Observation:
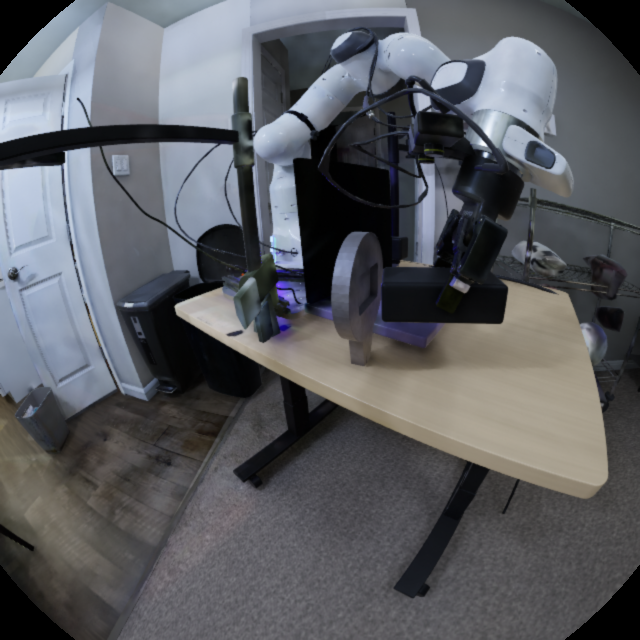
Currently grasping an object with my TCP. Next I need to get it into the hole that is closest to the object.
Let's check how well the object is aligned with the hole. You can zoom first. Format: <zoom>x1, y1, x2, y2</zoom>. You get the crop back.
<zoom>290, 150, 540, 400</zoom>
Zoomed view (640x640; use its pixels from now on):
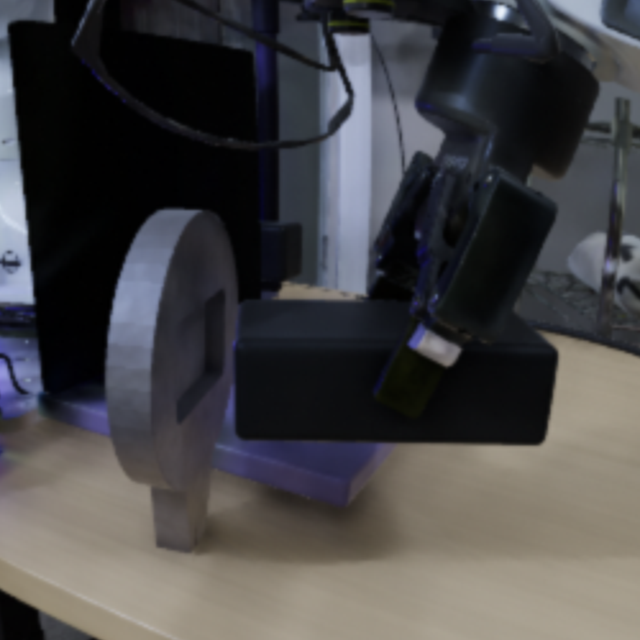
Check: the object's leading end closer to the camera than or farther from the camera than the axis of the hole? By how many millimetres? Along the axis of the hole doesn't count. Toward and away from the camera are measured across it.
Hard to tell from this view: somewhere between 20.0 mm closer and 2.0 mm closer. I'd look again from closer, or from another side.
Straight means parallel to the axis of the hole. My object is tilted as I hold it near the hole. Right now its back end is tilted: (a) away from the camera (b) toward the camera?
a
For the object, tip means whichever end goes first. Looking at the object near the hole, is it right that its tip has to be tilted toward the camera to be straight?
No
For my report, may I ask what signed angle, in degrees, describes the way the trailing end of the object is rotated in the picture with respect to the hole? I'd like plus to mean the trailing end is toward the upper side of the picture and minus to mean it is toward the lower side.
+6°
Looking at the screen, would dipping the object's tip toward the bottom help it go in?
No
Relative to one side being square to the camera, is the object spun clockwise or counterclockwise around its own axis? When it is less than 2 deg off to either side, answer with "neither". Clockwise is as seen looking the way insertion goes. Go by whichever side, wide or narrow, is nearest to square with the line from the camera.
Counterclockwise
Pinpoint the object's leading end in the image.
(236, 364)
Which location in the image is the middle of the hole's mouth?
(203, 351)
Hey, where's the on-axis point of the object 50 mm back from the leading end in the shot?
(341, 366)
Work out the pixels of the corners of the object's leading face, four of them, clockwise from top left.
(238, 300), (240, 381), (233, 439), (232, 343)
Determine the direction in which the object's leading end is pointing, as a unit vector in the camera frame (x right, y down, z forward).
[-0.96, -0.02, 0.26]
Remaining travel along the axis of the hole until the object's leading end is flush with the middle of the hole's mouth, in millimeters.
18.8 mm
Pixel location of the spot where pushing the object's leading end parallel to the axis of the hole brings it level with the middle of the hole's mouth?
(199, 360)
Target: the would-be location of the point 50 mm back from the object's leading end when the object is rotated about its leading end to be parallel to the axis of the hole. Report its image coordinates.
(341, 378)
